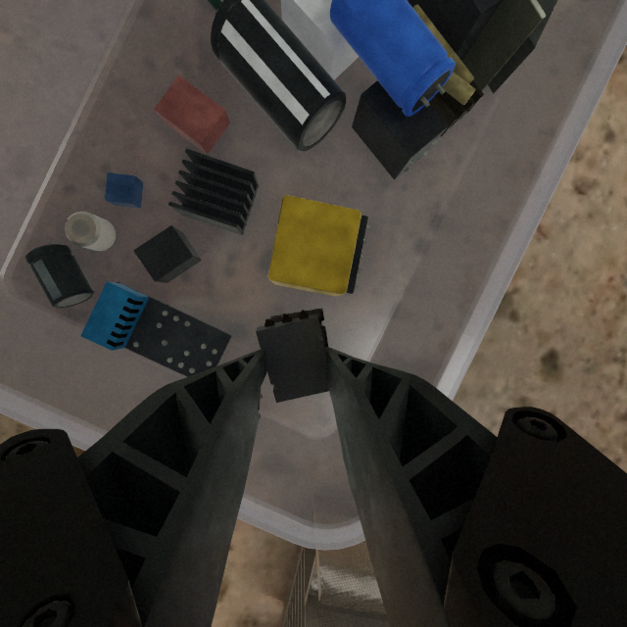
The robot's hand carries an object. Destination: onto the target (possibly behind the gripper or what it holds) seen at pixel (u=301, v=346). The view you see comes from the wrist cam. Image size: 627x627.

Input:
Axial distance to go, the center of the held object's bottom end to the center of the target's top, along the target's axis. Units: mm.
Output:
Unclear when looking along the axis: roughly 2 to 15 mm. A side view would settle it.
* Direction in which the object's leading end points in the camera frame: [-0.05, -0.28, 0.96]
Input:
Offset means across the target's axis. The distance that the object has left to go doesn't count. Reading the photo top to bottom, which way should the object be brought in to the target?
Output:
Toward the top
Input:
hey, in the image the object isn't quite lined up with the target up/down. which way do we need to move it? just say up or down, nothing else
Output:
up
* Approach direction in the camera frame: [-0.04, -0.02, 1.00]
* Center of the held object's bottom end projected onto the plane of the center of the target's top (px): (296, 350)
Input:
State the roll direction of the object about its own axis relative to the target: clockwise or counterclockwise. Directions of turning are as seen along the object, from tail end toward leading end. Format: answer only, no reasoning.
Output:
Counterclockwise
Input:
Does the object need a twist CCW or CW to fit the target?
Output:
It needs a 4° twist CW.
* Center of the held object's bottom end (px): (296, 355)
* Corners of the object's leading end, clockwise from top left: (257, 326), (317, 313), (332, 382), (277, 395)
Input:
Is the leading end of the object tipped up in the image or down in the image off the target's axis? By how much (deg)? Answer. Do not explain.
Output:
Up, 15°
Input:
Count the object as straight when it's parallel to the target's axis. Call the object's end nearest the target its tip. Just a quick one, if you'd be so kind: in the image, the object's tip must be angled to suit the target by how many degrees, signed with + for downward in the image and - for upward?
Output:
+15°
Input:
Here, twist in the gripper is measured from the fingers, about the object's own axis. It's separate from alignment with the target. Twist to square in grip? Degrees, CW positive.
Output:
+12°
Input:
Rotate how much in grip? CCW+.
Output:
-12°
